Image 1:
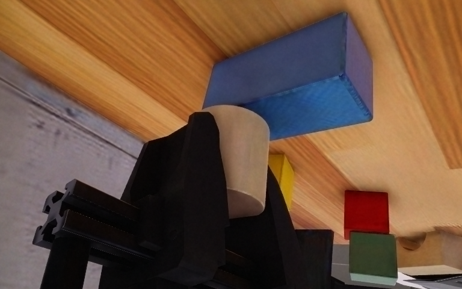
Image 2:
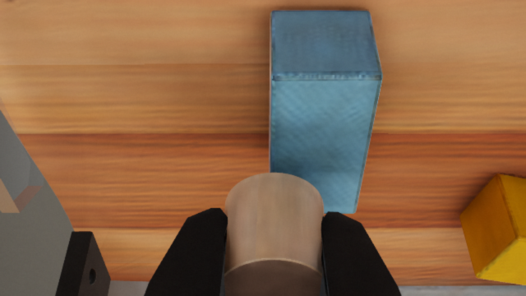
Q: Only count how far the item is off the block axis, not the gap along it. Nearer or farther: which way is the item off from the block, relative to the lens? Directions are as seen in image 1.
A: Nearer

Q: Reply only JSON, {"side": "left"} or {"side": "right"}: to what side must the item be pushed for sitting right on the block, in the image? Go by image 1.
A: {"side": "right"}

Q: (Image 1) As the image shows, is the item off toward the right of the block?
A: No

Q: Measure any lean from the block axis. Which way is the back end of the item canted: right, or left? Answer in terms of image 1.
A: It's canted right.

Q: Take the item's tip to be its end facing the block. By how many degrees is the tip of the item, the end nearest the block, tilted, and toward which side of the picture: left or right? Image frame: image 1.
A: 3.5° to the left

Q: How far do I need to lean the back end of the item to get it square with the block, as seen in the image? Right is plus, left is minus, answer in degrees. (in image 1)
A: -3.5°

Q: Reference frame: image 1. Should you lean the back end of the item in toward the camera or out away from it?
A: away

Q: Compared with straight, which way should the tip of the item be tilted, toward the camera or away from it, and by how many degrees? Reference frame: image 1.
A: Toward the camera, 4.5°
